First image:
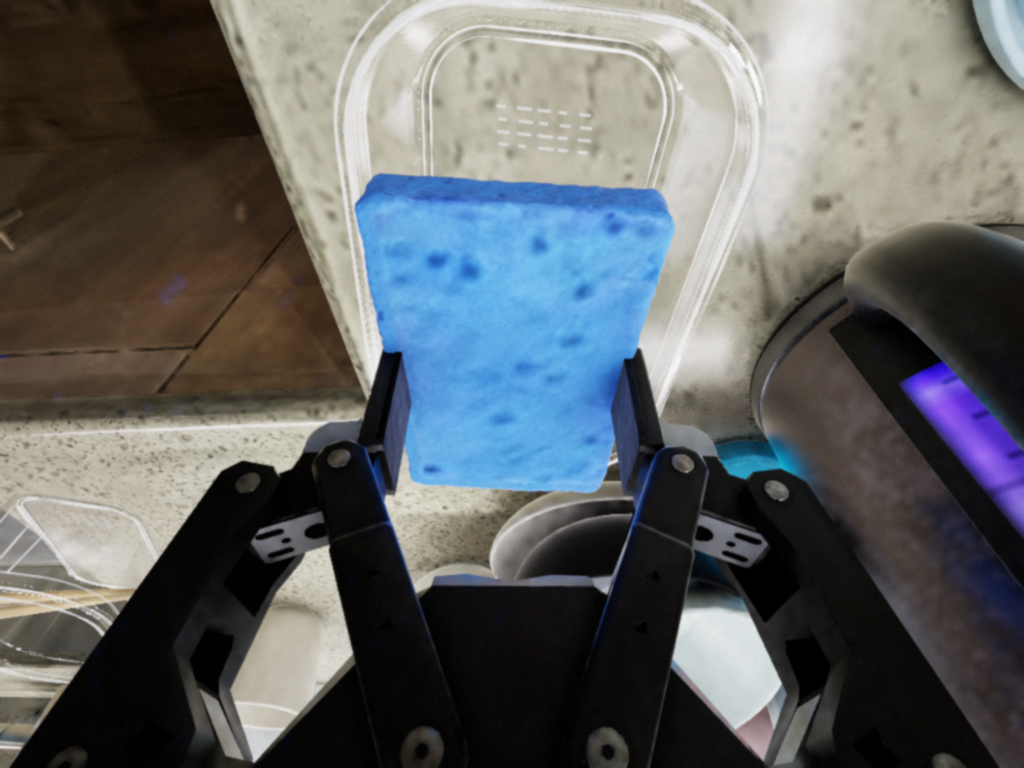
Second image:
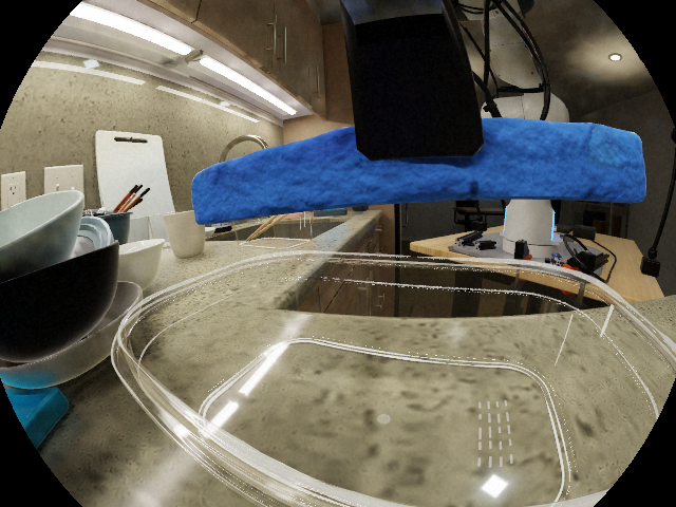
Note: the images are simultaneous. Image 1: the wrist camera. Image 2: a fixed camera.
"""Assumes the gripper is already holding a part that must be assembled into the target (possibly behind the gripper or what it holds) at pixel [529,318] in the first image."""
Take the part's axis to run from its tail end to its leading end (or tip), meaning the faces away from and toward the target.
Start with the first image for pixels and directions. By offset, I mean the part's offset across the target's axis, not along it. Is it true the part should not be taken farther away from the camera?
No
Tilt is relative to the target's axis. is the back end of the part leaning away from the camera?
yes
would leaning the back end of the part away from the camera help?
no
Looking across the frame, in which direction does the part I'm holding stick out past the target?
To the left.
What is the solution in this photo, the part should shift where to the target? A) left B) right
B
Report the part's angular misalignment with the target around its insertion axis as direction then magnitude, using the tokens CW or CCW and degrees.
CCW 3
